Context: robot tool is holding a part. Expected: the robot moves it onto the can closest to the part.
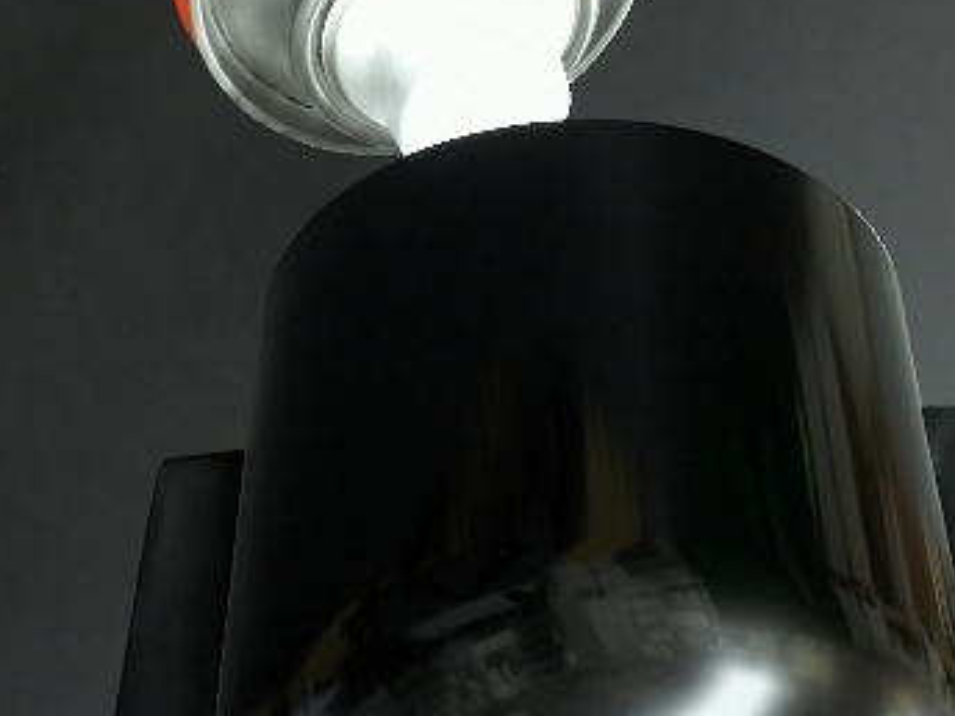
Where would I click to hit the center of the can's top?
(486, 122)

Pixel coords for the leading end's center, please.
(578, 347)

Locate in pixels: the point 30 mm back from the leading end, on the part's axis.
(593, 684)

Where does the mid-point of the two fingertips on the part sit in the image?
(581, 457)

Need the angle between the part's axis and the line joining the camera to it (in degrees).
52°

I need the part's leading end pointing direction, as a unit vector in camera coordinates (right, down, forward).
[0.01, -0.72, 0.70]

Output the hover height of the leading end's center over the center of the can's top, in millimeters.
29 mm

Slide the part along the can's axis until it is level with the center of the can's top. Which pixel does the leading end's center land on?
(484, 122)

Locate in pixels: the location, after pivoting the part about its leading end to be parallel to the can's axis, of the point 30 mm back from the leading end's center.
(710, 666)

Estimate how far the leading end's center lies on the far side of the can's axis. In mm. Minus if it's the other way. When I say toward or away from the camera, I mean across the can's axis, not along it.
0

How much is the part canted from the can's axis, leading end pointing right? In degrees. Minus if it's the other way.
16

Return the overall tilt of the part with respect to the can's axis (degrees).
16°
